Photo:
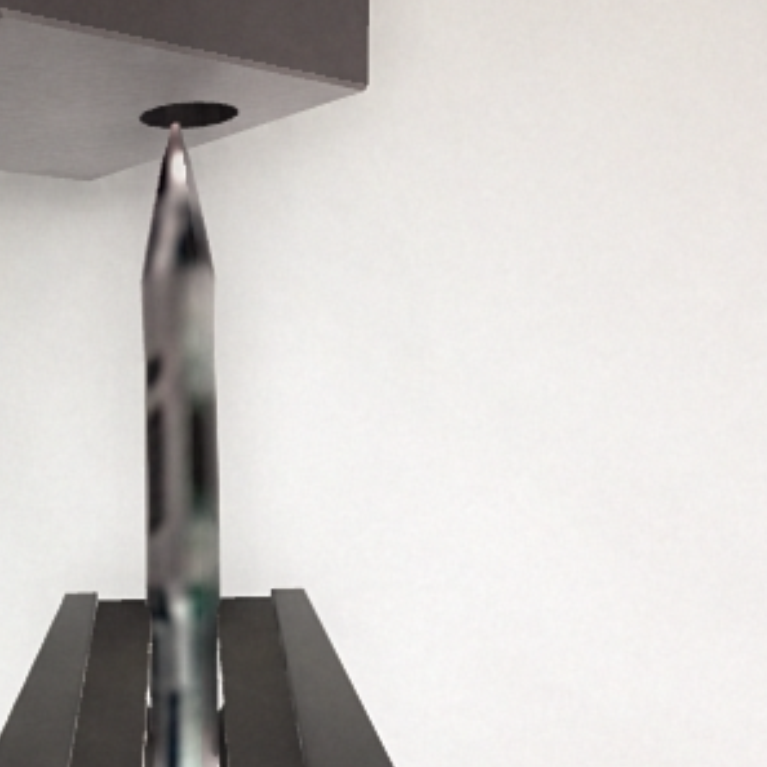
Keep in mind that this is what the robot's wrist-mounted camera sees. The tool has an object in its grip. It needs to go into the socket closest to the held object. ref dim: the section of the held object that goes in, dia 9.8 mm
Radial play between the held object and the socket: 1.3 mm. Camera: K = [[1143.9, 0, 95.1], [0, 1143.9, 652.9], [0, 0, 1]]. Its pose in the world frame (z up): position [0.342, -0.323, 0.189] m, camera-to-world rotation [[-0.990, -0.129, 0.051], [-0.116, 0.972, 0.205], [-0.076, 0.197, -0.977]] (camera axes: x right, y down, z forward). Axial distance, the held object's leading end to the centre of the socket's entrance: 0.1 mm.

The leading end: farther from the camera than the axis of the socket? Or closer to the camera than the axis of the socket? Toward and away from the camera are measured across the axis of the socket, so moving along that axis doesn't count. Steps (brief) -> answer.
Leading end at [175, 124], socket at [188, 115]
Gap along the axis ≈ 0.1 mm
Pushed straight in, it lands at [175, 123]
Its miss has a component of 6.9 px farther from the camera
Scale that way ≈ 2.05 px/mm
Offset = 6.9 / 2.05 = 3.4 mm
Answer: farther

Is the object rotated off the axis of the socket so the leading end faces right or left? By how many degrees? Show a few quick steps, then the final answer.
Leading end at [175, 124]
50 mm back along its center line: [180, 517]
If it were straight, that would be at [184, 516]
The difference has a component of 4.1 px left
At about 7.37 px/mm, that's 4.1 / 7.37 = 0.6 mm
Its back end leans asin(0.6 / 50) = 1° that way, so its leading end points right
Answer: right, 1 degree

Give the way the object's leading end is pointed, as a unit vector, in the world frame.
[0.14, -0.99, -0.01]

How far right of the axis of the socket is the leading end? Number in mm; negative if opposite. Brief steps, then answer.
Leading end at [175, 124], socket at [188, 115]
Gap along the axis ≈ 0.1 mm
Pushed straight in, it lands at [175, 123]
Its miss has a component of 13.2 px left
Scale that way ≈ 7.96 px/mm
Offset = 13.2 / 7.96 = 1.7 mm
Answer: -1.7

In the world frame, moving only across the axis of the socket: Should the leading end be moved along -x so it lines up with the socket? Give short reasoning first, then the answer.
Move right ≈ 1.7 mm, along [-0.99, -0.15, 0.00]
Move farther from the camera ≈ -3.4 mm, along [0.00, 0.00, -1.00]
x: 1.7 × -0.99 + -3.4 × 0.0 = -1.7 mm
Answer: yes

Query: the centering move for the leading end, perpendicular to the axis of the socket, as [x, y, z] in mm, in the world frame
[-1.6, -0.3, 3.4]

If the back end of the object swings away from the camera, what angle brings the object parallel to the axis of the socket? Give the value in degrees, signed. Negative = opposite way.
0
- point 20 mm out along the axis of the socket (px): [192, 283]
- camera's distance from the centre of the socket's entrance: 15.8 cm
